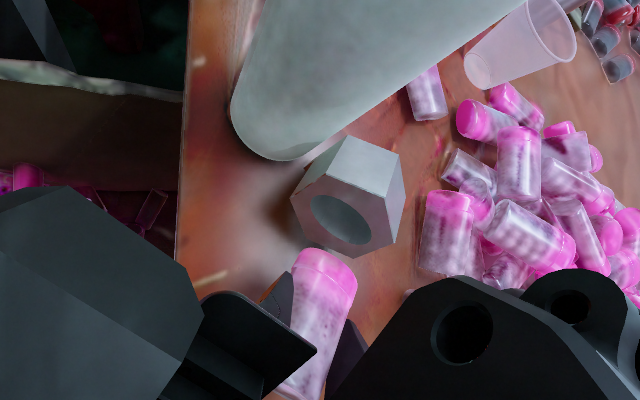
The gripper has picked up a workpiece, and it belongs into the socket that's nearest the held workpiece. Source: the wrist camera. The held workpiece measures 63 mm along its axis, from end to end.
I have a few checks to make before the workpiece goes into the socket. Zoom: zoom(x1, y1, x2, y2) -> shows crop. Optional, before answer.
zoom(190, 100, 490, 400)
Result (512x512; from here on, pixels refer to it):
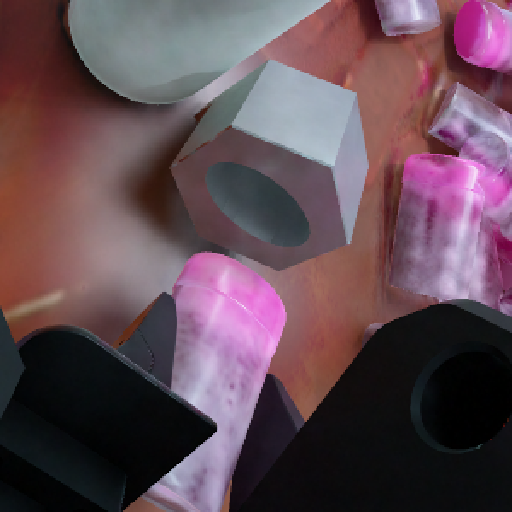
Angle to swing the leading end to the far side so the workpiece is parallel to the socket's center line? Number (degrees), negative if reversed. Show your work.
If it were straight, the workpiece would be seen about 55° from end-on
It's seen about 58° from end-on
Its back end leans 58 - 55 = 3° to the far side, so its leading end points to the near side
Answer: 3
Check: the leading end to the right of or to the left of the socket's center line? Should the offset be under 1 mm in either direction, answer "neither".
Right
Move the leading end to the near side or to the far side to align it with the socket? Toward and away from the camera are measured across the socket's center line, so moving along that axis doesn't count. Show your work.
Leading end at (240, 281), socket at (257, 206)
Gap along the axis ≈ 19.3 mm
Pushed straight in, it lands at (258, 238)
Its miss has a component of 28.6 px to the far side
Scale that way ≈ 2.0 px/mm
Offset = 28.6 / 2.0 = 14.3 mm
Answer: Near side
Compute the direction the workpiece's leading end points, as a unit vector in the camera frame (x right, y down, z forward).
[0.35, -0.65, 0.67]
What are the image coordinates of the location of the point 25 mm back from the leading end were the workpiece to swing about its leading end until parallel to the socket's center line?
(212, 349)
